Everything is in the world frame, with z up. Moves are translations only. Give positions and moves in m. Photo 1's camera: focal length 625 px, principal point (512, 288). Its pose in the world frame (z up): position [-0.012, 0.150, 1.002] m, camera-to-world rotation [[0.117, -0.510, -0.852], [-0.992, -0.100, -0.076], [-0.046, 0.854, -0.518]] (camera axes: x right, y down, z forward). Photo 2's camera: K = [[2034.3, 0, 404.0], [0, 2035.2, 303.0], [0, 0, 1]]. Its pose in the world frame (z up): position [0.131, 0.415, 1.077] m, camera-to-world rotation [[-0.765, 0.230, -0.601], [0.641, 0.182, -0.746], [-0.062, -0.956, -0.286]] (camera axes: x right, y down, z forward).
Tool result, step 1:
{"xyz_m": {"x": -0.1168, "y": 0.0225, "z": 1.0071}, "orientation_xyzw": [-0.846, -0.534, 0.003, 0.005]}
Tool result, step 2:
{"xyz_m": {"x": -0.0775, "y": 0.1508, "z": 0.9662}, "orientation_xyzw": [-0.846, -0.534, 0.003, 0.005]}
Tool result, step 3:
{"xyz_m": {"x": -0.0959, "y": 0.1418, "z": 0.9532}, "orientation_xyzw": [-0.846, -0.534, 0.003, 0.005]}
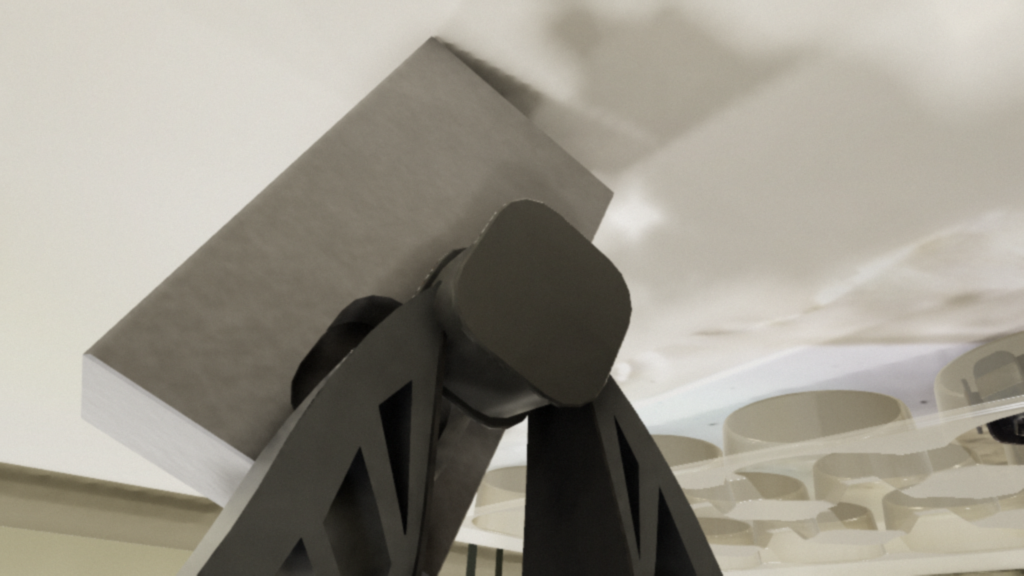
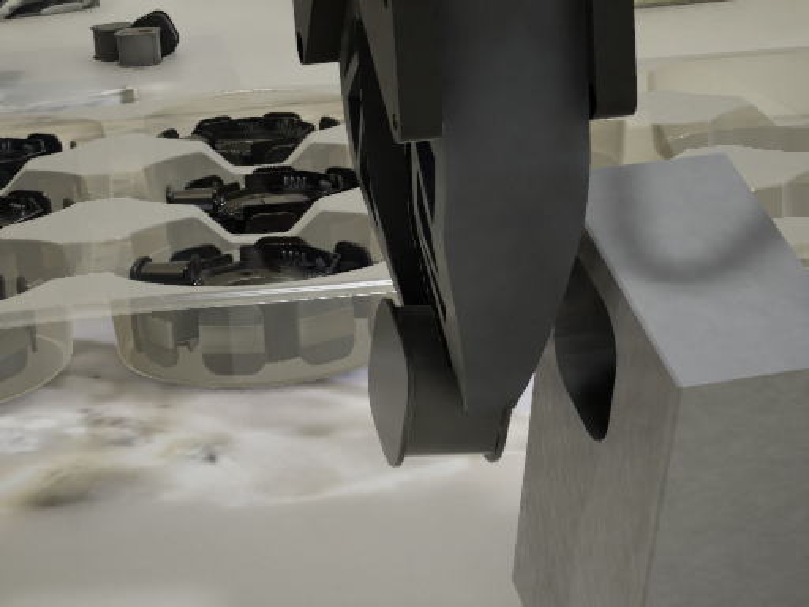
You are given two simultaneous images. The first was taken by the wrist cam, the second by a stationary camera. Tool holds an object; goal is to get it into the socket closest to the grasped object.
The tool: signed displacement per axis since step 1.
{"x": 0.0209, "y": 0.1193, "z": -0.0539}

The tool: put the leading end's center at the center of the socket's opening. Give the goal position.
{"x": -0.1052, "y": 0.1558, "z": 0.9598}

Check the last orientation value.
[-0.846, -0.534, 0.003, 0.005]
